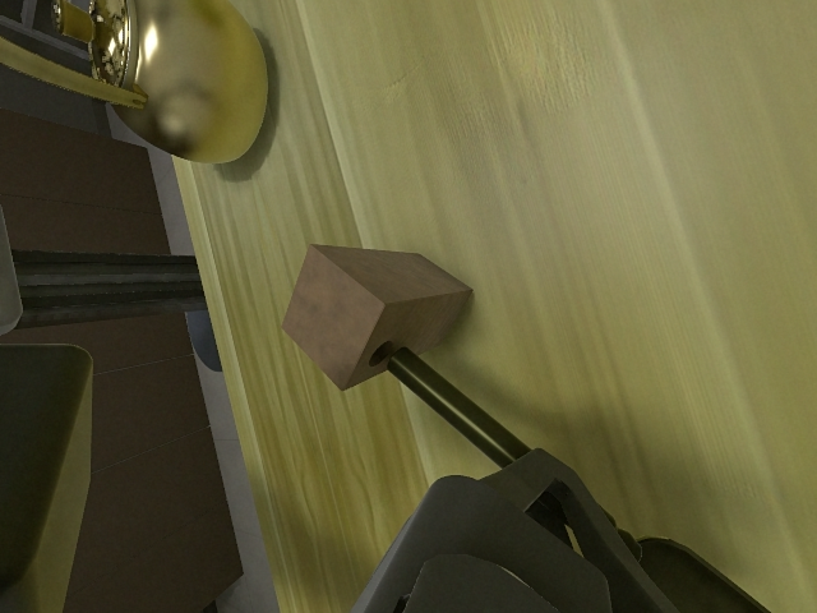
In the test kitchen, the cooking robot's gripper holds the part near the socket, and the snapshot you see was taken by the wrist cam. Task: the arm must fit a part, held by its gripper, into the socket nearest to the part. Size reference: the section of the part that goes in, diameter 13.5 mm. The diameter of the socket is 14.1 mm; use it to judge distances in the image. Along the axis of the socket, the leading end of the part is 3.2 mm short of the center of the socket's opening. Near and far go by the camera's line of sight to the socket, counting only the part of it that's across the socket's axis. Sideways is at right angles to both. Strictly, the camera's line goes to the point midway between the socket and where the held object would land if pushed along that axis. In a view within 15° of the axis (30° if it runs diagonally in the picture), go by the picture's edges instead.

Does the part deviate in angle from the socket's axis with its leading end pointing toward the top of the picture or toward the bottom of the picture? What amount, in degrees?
1° down
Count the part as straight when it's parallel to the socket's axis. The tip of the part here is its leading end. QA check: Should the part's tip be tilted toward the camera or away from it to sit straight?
The tip should be tilted 5° toward the camera.
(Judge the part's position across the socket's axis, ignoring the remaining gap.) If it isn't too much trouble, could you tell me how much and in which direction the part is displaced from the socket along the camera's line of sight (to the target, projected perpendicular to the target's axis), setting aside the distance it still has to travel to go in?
9.9 mm away from the camera
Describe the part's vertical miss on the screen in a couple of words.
Too far up
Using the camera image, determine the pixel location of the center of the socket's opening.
(381, 353)
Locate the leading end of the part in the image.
(396, 358)
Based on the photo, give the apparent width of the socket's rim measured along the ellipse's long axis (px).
34
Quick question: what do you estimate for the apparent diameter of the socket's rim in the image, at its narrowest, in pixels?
12
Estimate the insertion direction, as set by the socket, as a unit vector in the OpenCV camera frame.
[-0.73, -0.56, 0.39]
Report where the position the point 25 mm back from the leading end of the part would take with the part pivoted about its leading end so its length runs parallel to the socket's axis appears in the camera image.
(439, 395)
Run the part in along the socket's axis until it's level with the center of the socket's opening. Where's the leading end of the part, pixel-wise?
(391, 353)
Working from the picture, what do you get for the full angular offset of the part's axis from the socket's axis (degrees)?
6
